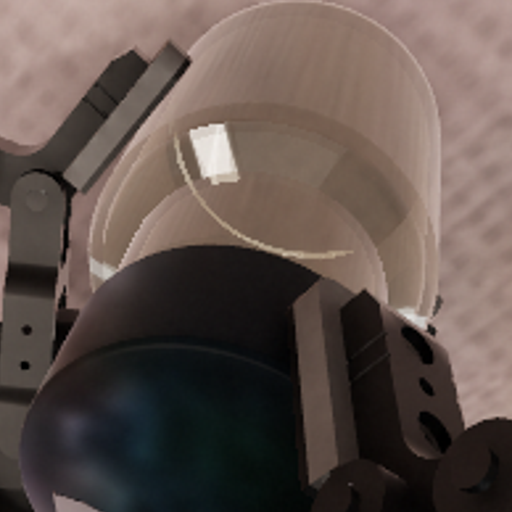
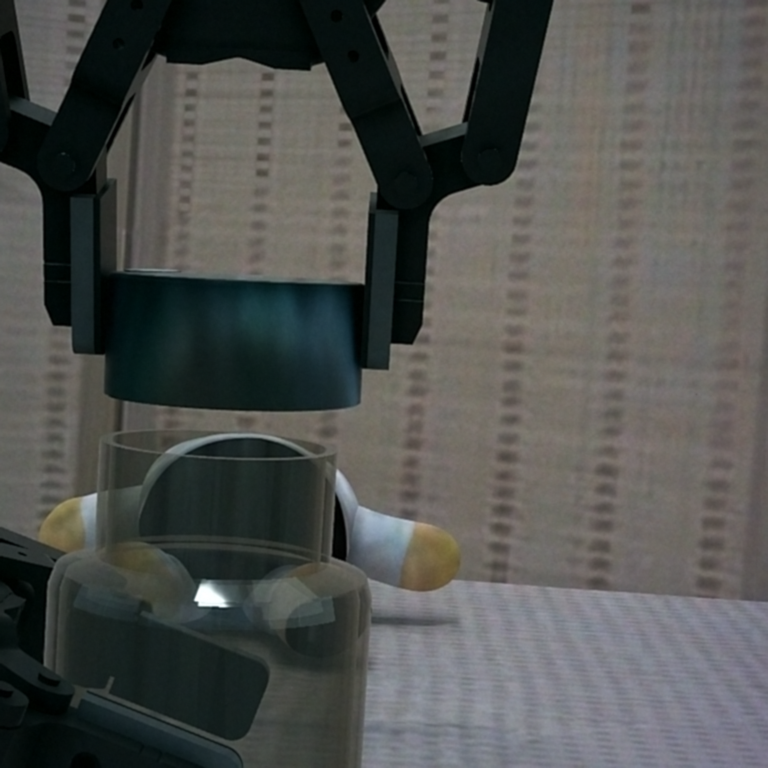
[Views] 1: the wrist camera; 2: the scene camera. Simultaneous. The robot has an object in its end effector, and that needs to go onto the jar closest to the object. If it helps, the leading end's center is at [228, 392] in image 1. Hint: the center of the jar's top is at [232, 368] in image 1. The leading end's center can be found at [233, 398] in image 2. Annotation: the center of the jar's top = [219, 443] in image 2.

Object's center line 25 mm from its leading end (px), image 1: [201, 485]
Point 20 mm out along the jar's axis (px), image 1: [213, 433]
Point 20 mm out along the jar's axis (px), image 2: [224, 358]
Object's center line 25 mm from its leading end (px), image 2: [237, 290]
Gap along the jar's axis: 11 mm
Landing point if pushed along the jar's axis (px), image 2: [230, 443]
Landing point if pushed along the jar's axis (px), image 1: [238, 359]
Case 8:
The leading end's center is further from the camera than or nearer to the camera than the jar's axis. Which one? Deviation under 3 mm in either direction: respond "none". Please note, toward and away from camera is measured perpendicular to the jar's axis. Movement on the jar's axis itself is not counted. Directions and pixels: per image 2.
none
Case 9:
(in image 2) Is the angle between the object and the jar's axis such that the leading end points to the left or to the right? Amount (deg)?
Right, 1 degree
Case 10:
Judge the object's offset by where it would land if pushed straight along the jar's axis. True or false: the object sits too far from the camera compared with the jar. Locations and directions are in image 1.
False
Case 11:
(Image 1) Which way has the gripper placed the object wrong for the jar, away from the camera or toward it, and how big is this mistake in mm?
Toward the camera, 2 mm.
